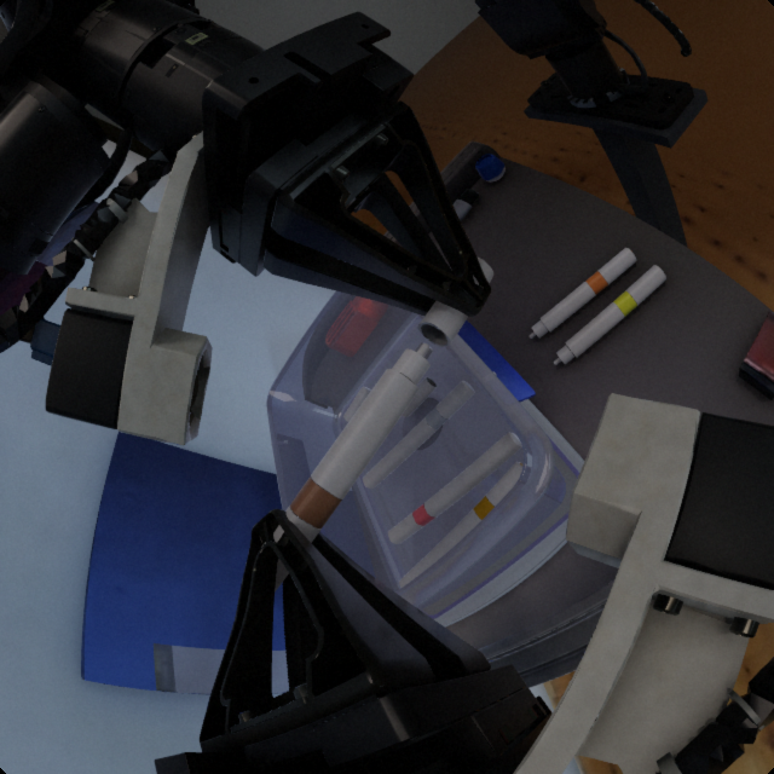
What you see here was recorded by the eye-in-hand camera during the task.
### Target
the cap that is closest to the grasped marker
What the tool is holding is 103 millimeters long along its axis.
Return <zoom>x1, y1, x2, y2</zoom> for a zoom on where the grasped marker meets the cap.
<zoom>330, 290, 460, 420</zoom>
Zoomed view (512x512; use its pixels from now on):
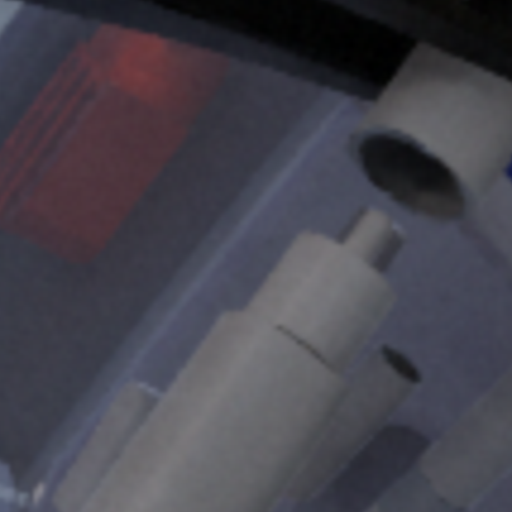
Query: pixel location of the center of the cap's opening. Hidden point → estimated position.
(411, 177)
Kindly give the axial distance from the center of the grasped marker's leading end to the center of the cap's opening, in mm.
4 mm
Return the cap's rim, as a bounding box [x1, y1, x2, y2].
[359, 134, 464, 217]
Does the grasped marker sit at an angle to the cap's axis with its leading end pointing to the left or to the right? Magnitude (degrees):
Right, 1°
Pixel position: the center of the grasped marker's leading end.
(385, 213)
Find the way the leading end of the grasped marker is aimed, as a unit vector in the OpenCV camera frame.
[0.57, -0.80, 0.18]
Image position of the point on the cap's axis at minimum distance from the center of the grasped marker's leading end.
(385, 214)
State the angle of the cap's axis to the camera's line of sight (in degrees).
64°
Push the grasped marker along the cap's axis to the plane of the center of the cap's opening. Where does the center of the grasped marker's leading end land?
(410, 176)
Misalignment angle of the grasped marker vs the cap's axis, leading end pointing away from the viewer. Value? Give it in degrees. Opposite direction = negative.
-5
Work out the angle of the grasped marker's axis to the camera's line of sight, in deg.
71°
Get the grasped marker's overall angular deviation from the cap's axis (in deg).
5°
